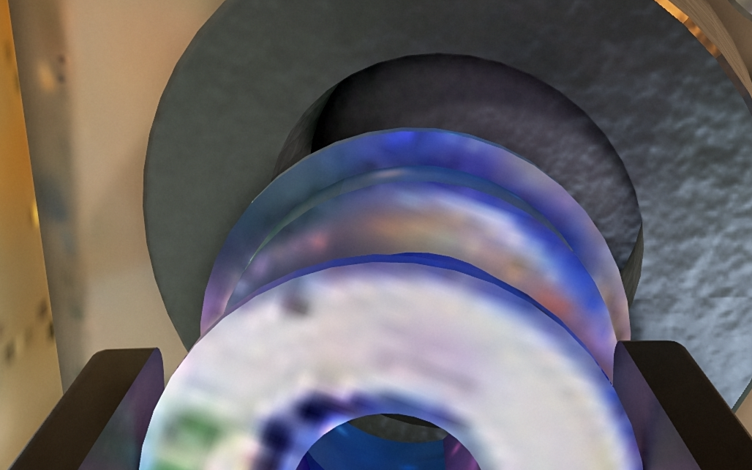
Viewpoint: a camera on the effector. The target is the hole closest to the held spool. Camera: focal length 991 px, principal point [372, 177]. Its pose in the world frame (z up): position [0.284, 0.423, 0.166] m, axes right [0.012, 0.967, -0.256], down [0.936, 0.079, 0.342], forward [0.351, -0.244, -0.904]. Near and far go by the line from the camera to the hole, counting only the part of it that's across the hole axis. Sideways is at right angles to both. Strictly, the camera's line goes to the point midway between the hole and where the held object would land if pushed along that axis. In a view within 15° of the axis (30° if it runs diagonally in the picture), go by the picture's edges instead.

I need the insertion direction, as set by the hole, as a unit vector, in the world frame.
[0.00, 0.00, -1.00]

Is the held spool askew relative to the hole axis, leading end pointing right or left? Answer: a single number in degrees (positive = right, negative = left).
-7

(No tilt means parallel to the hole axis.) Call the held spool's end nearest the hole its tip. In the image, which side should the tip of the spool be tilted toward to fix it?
Right

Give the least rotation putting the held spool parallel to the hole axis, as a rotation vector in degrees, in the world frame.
[12, 12, 0]

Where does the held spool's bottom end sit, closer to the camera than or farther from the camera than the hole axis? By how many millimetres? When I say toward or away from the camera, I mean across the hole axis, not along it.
farther, 5 mm

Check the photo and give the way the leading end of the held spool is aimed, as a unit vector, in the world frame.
[0.21, -0.21, -0.95]

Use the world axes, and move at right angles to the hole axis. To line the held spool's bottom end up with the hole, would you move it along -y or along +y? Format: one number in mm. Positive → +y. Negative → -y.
1

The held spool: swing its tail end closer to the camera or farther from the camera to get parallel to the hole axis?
farther

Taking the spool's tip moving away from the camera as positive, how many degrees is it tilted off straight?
16°

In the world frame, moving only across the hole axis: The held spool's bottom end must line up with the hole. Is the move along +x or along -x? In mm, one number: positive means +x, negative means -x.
-5
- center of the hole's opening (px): [439, 254]
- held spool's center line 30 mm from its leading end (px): [403, 446]
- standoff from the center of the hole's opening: 19 mm
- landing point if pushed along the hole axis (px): [435, 285]
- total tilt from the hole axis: 17°
